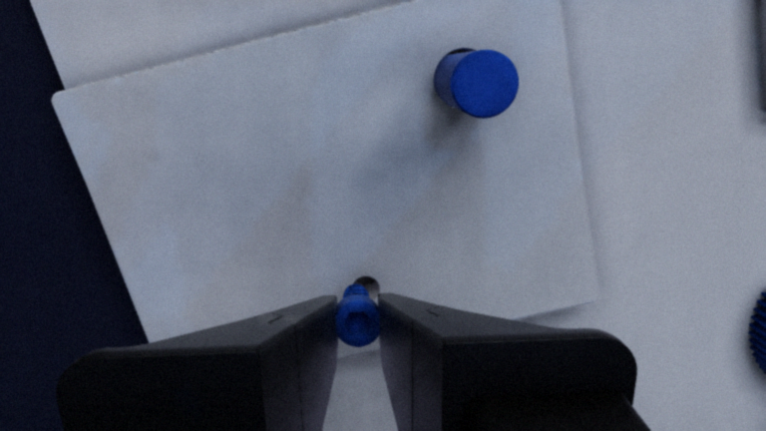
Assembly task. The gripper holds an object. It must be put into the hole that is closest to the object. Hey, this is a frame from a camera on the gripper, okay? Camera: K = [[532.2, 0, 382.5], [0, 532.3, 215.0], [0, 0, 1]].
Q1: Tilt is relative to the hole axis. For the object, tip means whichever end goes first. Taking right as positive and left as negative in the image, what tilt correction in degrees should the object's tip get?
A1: 3°
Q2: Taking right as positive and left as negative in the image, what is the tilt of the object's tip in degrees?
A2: -3°
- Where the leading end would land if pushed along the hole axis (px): [356, 285]
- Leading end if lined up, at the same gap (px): [365, 300]
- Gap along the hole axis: 8.4 mm
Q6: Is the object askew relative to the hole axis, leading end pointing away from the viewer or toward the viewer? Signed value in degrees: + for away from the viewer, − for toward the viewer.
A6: 10
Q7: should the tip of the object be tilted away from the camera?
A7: no
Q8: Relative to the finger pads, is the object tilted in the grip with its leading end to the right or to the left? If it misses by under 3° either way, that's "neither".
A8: neither
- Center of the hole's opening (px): [365, 289]
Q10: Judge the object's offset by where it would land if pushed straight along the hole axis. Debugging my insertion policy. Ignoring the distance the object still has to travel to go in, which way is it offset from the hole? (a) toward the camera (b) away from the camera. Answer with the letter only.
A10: a
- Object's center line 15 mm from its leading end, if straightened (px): [354, 318]
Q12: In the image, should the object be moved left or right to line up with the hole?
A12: Right
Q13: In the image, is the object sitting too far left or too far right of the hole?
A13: Left
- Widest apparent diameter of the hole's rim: 27 px
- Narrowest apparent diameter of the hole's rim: 25 px
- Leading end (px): [356, 296]
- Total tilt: 10°
